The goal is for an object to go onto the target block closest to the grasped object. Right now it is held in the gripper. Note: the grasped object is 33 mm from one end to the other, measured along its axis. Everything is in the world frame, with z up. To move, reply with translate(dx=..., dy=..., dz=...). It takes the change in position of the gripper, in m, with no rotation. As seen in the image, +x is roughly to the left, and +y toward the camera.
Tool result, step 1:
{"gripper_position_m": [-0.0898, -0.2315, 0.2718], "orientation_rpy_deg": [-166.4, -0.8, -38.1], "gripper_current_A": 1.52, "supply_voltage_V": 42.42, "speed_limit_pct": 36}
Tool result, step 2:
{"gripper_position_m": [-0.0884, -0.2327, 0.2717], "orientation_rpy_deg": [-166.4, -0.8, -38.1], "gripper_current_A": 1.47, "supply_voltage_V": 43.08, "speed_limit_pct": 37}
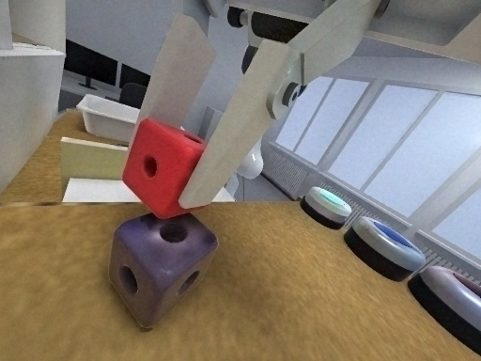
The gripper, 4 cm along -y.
translate(dx=0.0000, dy=-0.0400, dz=0.0000)
